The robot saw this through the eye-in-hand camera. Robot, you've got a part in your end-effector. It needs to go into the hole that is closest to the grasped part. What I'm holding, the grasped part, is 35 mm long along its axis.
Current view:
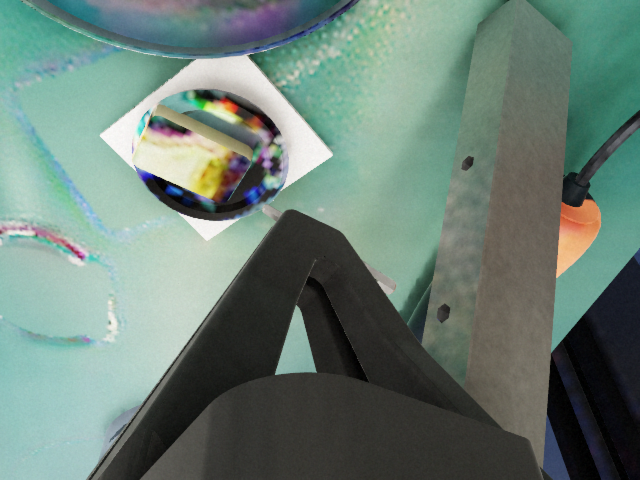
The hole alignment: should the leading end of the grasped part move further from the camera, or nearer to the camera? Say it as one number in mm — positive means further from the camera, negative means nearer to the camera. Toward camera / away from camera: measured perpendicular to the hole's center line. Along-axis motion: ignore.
-2
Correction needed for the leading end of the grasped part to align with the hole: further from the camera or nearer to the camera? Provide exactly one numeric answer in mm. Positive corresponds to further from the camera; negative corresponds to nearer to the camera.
-2
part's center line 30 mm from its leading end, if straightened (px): (282, 231)
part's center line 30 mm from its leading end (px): (283, 219)
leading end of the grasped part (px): (393, 288)
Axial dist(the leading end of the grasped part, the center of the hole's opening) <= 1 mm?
no
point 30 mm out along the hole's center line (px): (340, 260)
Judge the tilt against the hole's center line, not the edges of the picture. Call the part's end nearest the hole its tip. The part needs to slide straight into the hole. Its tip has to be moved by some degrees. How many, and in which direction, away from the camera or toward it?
6.9 degrees, away from the camera.
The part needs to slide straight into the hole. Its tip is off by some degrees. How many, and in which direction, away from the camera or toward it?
6.9 degrees, toward the camera.
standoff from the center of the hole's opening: 14 mm
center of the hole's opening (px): (443, 313)
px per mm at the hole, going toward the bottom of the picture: 4.3
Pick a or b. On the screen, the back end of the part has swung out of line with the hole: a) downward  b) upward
b
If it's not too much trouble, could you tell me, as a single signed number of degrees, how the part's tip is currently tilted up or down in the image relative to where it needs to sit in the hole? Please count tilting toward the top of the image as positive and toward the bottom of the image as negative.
-4.4°
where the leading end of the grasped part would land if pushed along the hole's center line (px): (437, 311)
